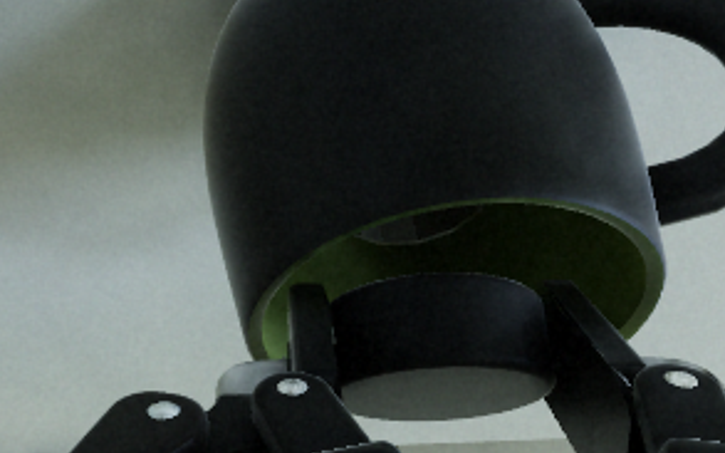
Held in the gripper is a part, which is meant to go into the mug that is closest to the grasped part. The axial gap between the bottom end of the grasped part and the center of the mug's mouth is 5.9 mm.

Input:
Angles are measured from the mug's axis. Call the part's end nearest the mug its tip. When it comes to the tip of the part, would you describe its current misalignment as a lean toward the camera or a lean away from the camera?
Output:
Toward
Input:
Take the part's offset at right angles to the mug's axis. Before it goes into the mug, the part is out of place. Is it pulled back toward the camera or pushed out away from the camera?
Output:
Pulled back
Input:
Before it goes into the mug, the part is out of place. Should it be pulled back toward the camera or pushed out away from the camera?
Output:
Pushed out
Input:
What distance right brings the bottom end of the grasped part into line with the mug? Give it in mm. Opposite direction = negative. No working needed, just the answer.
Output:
+4
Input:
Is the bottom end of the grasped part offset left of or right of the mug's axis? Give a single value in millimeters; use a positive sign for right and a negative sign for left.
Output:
-4
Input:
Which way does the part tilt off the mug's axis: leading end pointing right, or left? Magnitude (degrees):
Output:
right, 6.2°
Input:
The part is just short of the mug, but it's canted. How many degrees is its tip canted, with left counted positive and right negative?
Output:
-6.2°
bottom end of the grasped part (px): (428, 310)
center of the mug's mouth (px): (450, 325)
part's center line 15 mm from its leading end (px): (436, 386)
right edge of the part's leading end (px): (541, 300)
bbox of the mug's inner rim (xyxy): [259, 205, 649, 408]
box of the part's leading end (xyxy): [320, 268, 540, 344]
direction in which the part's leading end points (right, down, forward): [0.00, -0.88, 0.47]
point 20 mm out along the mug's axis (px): (470, 411)
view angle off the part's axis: 70.5°
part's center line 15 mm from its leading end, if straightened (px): (443, 380)
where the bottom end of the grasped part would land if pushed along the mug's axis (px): (422, 285)
